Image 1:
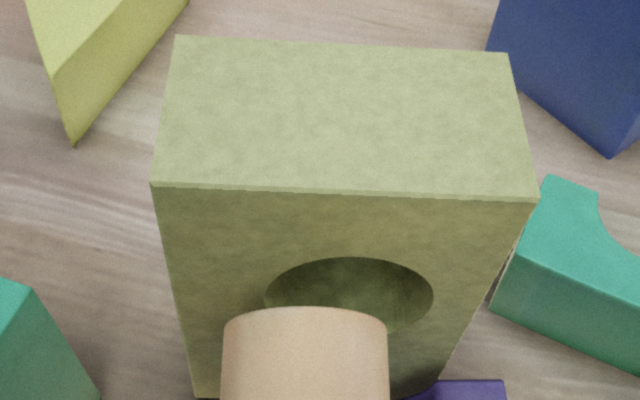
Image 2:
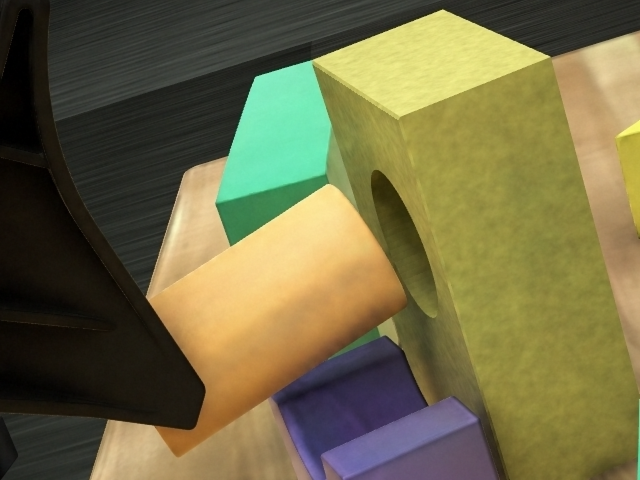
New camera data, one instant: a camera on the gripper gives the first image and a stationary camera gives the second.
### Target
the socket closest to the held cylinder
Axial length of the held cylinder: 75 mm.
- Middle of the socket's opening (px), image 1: (347, 302)
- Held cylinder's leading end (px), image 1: (304, 328)
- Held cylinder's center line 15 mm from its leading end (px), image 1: (303, 393)
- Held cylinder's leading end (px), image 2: (368, 244)
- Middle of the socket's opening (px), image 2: (403, 244)
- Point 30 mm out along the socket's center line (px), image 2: (301, 285)
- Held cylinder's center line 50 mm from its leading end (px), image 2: (214, 342)
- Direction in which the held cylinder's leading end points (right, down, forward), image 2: [0.84, -0.53, 0.11]
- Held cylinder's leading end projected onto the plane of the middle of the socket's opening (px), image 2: (391, 235)
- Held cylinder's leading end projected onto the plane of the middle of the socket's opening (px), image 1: (305, 302)

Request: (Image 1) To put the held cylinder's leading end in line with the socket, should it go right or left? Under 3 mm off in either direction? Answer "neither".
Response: Right

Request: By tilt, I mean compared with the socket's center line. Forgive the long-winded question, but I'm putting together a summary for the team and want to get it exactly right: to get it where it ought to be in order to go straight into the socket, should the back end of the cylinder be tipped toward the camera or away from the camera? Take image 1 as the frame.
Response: Toward

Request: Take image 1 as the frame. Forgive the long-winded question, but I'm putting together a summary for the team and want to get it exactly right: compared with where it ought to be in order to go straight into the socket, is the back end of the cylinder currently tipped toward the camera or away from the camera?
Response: Away

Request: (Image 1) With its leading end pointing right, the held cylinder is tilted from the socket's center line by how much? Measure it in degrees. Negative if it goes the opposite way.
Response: 0

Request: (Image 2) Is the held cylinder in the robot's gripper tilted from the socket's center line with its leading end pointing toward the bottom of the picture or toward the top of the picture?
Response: Up

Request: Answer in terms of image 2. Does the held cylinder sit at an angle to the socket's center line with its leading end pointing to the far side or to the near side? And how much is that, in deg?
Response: Near side, 4°

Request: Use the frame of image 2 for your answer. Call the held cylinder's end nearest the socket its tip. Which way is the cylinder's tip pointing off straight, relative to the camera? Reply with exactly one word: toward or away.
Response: toward
